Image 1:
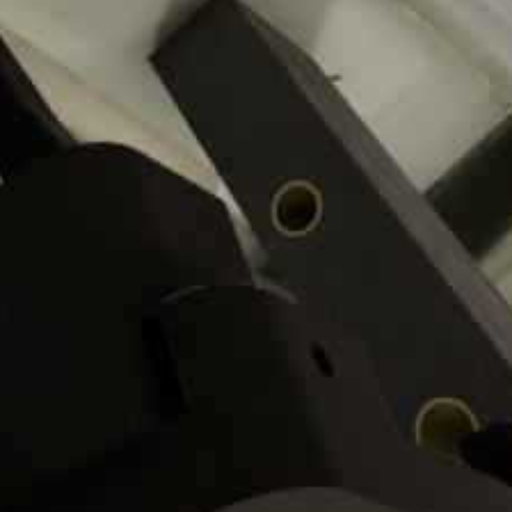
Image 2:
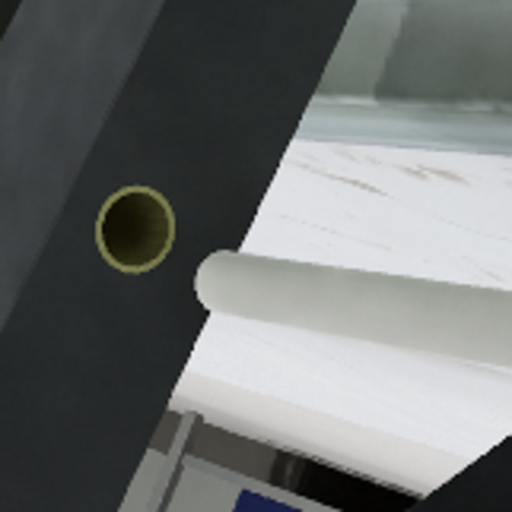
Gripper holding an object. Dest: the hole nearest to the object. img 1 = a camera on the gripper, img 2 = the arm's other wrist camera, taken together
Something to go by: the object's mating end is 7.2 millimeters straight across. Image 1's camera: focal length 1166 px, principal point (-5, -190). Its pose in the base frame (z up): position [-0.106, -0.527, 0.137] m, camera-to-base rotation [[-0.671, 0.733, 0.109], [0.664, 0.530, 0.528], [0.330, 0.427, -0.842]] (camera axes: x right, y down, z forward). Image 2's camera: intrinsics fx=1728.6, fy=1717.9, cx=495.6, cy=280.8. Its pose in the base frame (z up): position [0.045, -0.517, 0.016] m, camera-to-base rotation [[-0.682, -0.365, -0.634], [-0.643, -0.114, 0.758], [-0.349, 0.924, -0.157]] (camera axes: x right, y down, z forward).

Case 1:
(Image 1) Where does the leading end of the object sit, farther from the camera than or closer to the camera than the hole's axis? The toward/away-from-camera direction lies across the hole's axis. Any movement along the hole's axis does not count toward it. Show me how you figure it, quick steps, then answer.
Image 1: leading end at (205, 186), hole at (296, 208)
Image 2: leading end at (220, 281), hole at (136, 229)
Let g be the gap along the axis, d the offset away from image 1's camera, and s the offset downward in image 1
s ≈ 6.0 mm
In image 1 it looks 15.5 mm out along the axis: 0.59 g + 0.81 d - 0.02 s = 15.5
In image 2 it looks 4.0 mm across the axis (down is positive): -1.0 d + 0.09 s = 4.0
Solving: g = 31.2 mm, d = -3.5 mm
Final answer: closer
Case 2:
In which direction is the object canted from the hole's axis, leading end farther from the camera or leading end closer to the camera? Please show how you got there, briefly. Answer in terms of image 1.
If it were straight, the object would be seen about 40° from end-on
It's seen about 41° from end-on
Its rear end leans 41 - 40 = 1° farther from the camera, so its leading end points closer to the camera
Final answer: closer
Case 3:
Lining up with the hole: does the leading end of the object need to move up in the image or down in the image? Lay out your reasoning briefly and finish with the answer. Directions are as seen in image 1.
Leading end at (205, 186), hole at (296, 208)
Gap along the axis ≈ 31.4 mm
Pushed straight in, it lands at (294, 243)
Its miss has a component of 30.3 px down in the image
Scale that way ≈ 5.02 px/mm
Offset = 30.3 / 5.02 = 6.0 mm
Final answer: up
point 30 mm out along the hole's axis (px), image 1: (213, 153)
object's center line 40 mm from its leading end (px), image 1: (68, 95)
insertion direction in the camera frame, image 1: [0.66, 0.53, 0.53]
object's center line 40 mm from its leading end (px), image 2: (447, 318)
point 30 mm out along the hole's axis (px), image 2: (262, 253)
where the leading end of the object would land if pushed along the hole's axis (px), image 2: (90, 253)
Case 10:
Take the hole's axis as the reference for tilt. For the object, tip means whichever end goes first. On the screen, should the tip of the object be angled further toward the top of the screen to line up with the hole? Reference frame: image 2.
Yes
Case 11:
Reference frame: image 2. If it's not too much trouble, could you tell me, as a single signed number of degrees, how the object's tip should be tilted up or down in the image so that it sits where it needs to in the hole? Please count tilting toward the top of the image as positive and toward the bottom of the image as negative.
+2°
